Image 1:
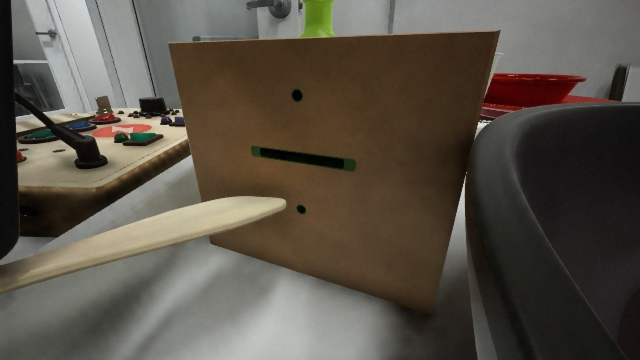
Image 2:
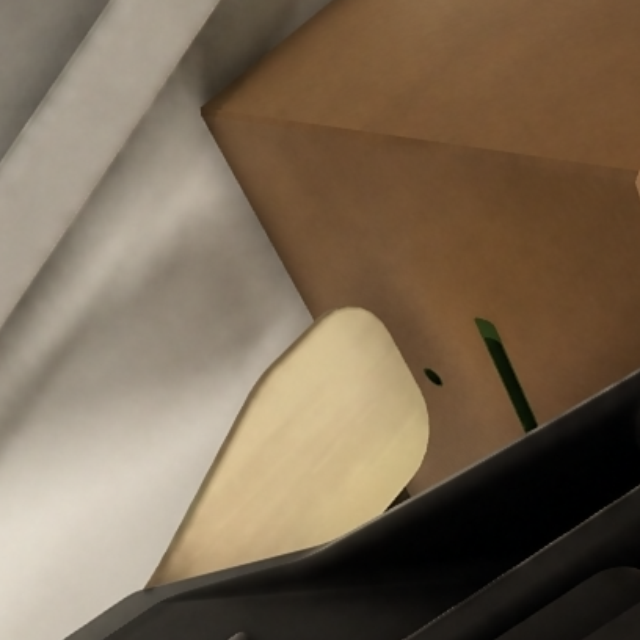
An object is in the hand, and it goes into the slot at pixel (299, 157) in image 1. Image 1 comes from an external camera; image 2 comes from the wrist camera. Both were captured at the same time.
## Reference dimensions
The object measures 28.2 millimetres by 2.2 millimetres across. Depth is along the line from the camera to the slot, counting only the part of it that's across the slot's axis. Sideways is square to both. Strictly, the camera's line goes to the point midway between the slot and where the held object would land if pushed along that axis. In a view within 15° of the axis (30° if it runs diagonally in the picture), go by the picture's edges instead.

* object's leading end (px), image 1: [262, 199]
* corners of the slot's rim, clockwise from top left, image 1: [259, 147], [344, 159], [343, 169], [260, 156]
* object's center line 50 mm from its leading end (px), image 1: [57, 261]
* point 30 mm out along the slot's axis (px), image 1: [235, 200]
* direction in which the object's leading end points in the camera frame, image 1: [0.50, -0.14, 0.86]
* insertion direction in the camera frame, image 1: [0.40, -0.38, 0.84]
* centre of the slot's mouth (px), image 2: [524, 413]
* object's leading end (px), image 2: [401, 360]
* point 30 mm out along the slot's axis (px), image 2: [381, 560]
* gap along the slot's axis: 6.1 mm
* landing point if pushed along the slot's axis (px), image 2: [429, 333]
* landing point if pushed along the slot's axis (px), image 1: [273, 191]

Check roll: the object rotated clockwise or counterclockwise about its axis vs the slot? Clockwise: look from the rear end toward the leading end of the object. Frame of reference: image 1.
counterclockwise

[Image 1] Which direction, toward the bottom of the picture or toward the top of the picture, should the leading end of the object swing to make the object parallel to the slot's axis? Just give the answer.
up

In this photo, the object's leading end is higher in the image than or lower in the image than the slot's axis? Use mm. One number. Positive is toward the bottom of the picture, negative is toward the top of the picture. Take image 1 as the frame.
4.0

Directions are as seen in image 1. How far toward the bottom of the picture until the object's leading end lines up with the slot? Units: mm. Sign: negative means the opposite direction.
-4.0

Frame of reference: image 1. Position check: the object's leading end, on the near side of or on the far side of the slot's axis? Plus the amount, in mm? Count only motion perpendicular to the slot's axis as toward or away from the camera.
far side, 17.2 mm

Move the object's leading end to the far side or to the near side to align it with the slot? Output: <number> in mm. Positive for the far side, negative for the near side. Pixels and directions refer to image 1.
-17.2
